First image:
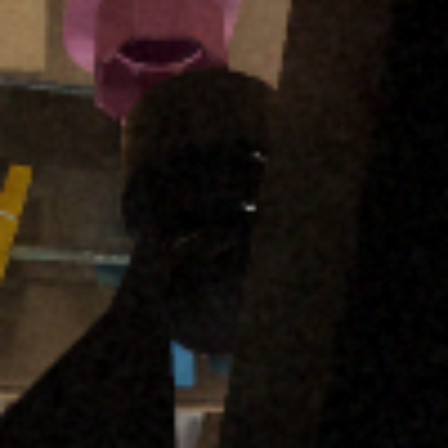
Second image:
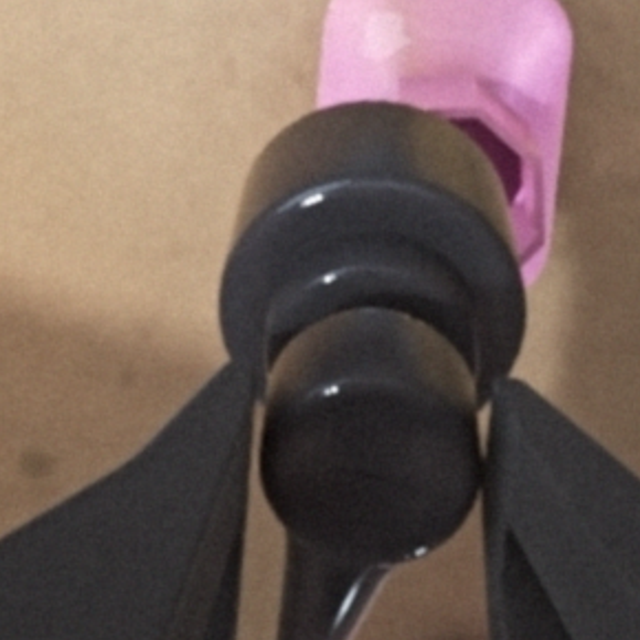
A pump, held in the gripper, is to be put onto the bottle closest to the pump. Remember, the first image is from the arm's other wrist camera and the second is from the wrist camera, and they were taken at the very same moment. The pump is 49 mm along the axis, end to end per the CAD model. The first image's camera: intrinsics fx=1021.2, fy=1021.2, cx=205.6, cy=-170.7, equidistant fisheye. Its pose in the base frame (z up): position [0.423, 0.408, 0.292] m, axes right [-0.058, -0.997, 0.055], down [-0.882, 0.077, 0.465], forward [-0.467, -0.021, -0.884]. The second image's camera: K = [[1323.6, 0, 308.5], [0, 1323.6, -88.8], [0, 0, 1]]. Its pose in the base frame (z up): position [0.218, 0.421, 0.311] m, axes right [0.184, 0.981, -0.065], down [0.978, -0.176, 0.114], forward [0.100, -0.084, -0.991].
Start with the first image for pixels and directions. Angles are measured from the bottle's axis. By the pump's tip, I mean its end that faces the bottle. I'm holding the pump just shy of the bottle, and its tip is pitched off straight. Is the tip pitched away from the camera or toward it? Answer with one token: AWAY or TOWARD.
AWAY
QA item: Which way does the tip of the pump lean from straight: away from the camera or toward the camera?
The tip leans 7° away from the camera.
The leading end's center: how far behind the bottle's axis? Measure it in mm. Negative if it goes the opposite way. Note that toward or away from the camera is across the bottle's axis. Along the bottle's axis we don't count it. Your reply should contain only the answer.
3.2
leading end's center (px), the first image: [209, 140]
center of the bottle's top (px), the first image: [160, 85]
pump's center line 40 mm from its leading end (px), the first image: [223, 282]
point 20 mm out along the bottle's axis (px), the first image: [162, 154]
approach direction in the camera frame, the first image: [-0.05, -0.46, 0.88]
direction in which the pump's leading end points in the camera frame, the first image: [-0.06, -0.35, 0.94]
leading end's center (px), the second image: [372, 227]
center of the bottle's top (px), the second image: [444, 206]
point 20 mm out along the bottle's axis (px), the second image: [450, 260]
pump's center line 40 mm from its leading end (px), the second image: [370, 417]
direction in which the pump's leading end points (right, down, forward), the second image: [0.05, -0.24, 0.97]
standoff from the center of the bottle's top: 13.8 mm
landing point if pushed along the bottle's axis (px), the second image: [374, 192]
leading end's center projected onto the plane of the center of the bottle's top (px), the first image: [205, 94]
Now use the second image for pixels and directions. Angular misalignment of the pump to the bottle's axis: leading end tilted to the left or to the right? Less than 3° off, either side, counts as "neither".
neither
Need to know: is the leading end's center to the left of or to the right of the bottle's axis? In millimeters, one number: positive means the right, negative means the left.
-9.7
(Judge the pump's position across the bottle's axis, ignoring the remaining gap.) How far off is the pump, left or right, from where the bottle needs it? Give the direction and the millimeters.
9.7 mm left
